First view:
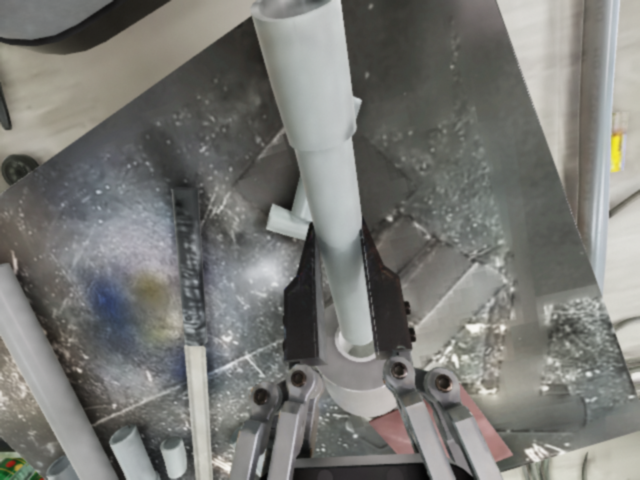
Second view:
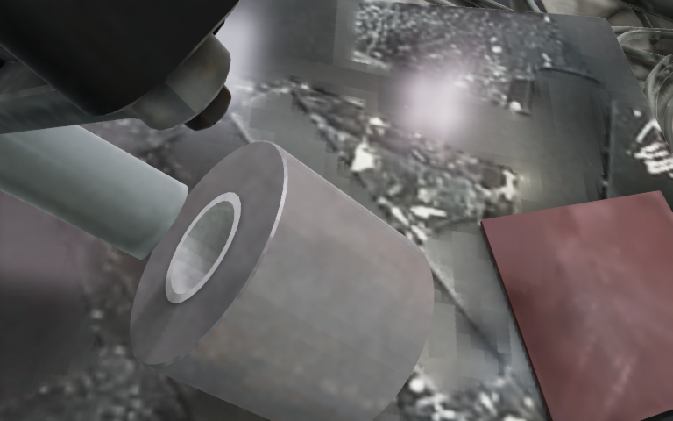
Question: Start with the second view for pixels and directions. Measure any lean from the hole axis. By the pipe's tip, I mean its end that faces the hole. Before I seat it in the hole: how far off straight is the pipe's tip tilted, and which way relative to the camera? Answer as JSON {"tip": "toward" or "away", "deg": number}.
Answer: {"tip": "toward", "deg": 4}
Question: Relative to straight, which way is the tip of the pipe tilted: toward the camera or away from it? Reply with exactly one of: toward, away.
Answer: toward
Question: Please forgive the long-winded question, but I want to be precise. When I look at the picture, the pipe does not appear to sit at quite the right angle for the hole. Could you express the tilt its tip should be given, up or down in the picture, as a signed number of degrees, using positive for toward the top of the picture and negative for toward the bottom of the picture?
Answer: -2°
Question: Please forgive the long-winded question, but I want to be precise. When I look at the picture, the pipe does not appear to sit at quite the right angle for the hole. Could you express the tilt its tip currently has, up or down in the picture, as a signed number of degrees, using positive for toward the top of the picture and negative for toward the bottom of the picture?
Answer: +2°
